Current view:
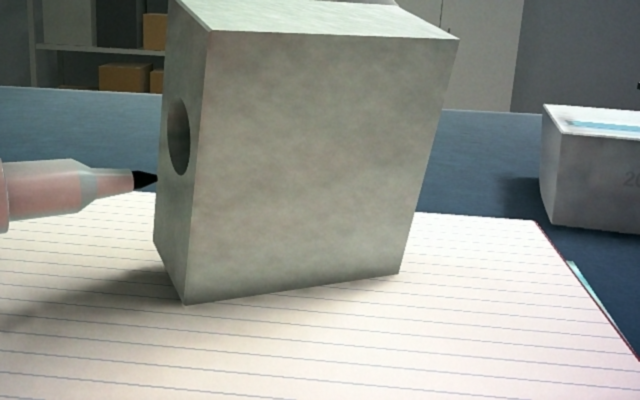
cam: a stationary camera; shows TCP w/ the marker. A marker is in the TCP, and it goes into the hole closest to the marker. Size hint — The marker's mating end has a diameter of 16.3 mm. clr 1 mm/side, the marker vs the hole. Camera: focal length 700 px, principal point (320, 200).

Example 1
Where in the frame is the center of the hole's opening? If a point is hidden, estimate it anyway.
(178, 135)
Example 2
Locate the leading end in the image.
(156, 178)
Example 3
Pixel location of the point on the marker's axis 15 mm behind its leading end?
(88, 184)
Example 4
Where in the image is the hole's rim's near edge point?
(190, 134)
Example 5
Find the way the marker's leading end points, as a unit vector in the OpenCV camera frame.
[0.85, -0.11, 0.52]
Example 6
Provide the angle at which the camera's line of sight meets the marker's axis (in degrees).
72°
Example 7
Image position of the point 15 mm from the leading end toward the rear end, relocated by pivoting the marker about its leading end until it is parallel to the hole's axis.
(87, 182)
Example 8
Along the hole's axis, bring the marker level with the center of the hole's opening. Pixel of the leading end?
(183, 176)
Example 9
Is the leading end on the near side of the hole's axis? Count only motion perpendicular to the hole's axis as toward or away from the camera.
Yes
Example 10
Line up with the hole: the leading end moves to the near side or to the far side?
Far side
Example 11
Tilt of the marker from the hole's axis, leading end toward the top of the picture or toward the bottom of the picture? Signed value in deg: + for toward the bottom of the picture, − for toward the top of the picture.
-2
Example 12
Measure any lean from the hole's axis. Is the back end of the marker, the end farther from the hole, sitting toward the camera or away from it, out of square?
Toward the camera
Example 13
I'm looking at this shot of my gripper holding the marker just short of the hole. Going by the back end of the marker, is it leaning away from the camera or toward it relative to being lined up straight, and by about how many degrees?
Toward the camera, 4°
